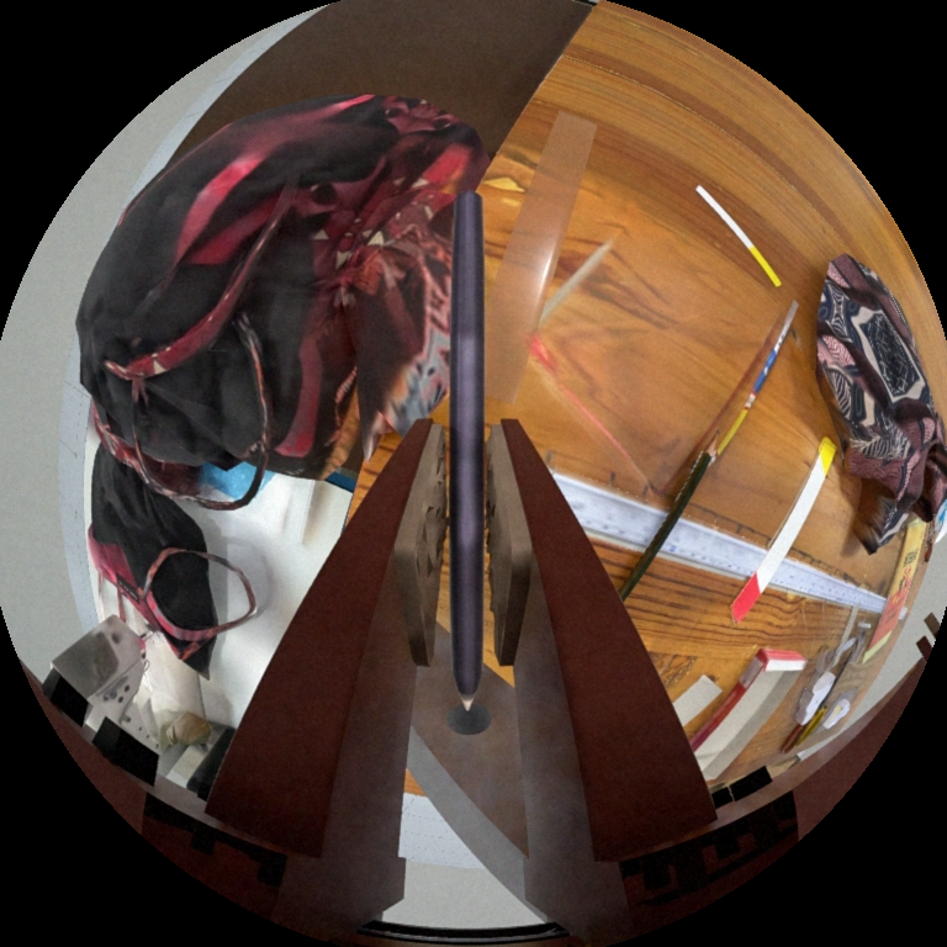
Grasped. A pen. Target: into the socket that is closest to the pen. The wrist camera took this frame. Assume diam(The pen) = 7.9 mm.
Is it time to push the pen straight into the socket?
No. Shift the pen 2.8 mm to the near side. Then slide it straight in.

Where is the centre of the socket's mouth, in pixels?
[468, 718]

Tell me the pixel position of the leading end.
[467, 709]

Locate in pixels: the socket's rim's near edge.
[469, 735]

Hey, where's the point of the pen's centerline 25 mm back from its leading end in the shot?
[467, 642]

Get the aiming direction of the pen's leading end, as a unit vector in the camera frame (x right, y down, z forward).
[0.00, 0.99, 0.13]

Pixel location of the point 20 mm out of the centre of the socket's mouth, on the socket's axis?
[467, 668]

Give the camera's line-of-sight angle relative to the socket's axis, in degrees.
40

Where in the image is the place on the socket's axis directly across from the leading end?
[468, 716]

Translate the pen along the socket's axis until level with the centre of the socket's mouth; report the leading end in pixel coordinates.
[467, 711]

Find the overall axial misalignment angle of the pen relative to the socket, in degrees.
1

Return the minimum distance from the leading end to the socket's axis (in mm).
2.8
